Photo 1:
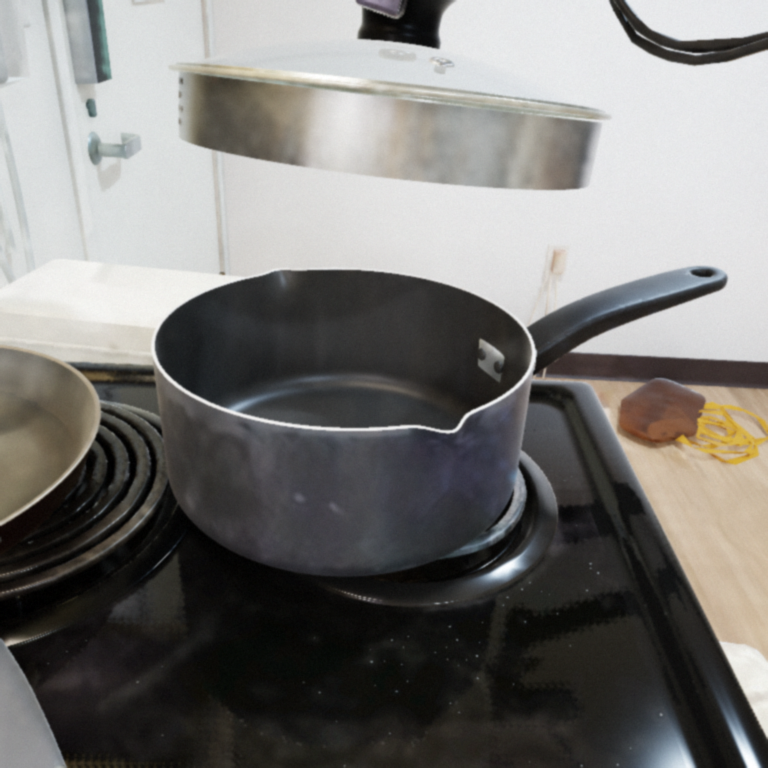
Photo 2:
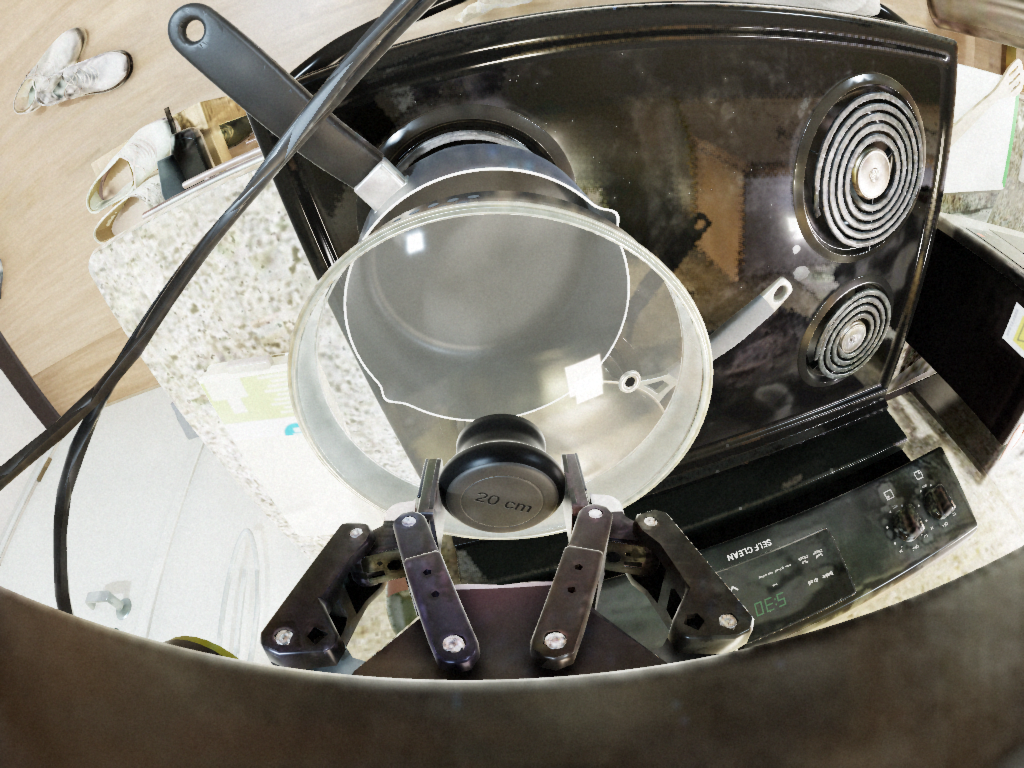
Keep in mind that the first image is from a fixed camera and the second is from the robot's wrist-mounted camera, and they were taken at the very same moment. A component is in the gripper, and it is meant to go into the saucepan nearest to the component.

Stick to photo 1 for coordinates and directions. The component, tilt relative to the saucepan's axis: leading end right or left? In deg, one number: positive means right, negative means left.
-4

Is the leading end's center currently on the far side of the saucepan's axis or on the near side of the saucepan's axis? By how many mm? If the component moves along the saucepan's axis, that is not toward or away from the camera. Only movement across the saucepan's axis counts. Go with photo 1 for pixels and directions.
far side, 3 mm

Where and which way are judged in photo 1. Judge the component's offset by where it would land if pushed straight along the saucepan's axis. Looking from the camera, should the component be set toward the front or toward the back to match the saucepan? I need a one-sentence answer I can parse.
It should be set toward the front.

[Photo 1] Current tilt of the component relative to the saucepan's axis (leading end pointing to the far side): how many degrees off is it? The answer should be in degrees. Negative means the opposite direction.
-7

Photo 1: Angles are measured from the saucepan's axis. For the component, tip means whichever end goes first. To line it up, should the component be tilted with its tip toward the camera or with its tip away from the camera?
Tilt it 7° with its tip away from the camera.

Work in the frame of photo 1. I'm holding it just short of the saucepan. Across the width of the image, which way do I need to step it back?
To the left.

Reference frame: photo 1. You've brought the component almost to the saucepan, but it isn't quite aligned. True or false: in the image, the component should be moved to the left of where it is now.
True

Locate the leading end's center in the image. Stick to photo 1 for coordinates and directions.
[386, 157]

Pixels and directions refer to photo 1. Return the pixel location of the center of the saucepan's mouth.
[345, 332]

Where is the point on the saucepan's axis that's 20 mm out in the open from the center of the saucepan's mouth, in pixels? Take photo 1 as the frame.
[345, 298]

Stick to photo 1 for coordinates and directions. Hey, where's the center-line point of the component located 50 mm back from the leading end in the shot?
[398, 46]

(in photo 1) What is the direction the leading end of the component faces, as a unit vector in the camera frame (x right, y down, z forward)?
[-0.11, 0.92, 0.38]

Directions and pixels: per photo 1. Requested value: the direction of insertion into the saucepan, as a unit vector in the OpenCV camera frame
[-0.04, 0.87, 0.48]

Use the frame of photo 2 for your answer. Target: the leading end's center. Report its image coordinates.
[499, 378]

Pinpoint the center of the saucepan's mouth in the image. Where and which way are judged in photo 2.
[491, 313]

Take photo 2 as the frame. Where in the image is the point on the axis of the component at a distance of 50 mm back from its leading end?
[501, 446]

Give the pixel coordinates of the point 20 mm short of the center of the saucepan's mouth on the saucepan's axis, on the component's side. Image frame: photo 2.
[494, 328]

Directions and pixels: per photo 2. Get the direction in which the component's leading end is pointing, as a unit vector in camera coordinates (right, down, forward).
[-0.03, -0.60, 0.80]

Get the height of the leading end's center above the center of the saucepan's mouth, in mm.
94 mm

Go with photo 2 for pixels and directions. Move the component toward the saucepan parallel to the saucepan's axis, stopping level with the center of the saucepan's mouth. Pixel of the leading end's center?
[480, 292]

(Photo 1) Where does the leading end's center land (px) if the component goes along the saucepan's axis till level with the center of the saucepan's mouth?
[378, 331]

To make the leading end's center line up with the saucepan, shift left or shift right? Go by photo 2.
right

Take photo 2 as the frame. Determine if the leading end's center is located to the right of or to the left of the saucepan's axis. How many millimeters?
left, 4 mm
